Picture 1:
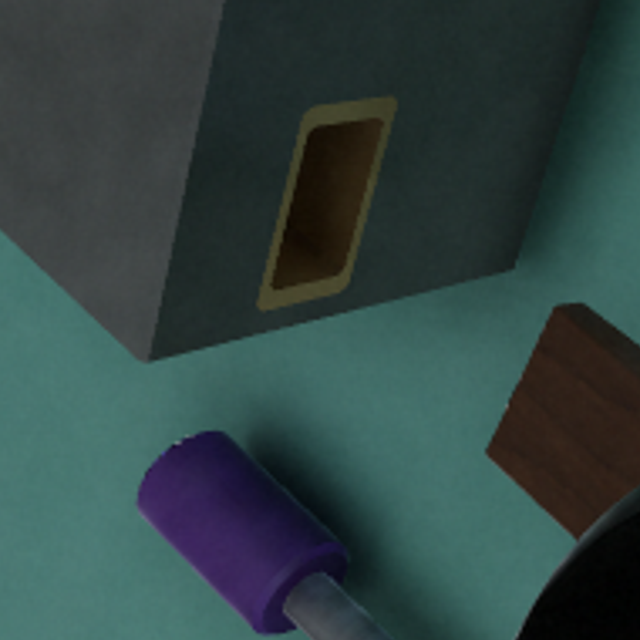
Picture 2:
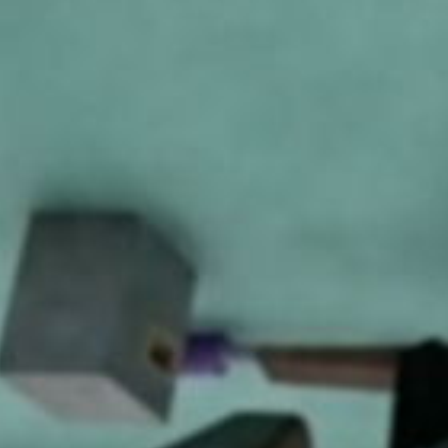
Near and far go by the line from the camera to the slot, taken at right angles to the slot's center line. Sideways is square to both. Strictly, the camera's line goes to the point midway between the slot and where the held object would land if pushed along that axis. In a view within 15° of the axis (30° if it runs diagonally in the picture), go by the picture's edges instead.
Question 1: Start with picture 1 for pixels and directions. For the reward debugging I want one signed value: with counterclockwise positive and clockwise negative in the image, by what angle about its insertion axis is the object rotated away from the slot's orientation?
-9°

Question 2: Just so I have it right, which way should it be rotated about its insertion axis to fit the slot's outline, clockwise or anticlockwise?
Anticlockwise

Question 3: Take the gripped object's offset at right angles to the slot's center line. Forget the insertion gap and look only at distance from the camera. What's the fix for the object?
Move it away from the camera.

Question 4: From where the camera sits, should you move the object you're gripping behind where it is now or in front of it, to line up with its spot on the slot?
Behind

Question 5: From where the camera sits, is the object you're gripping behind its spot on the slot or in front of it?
In front
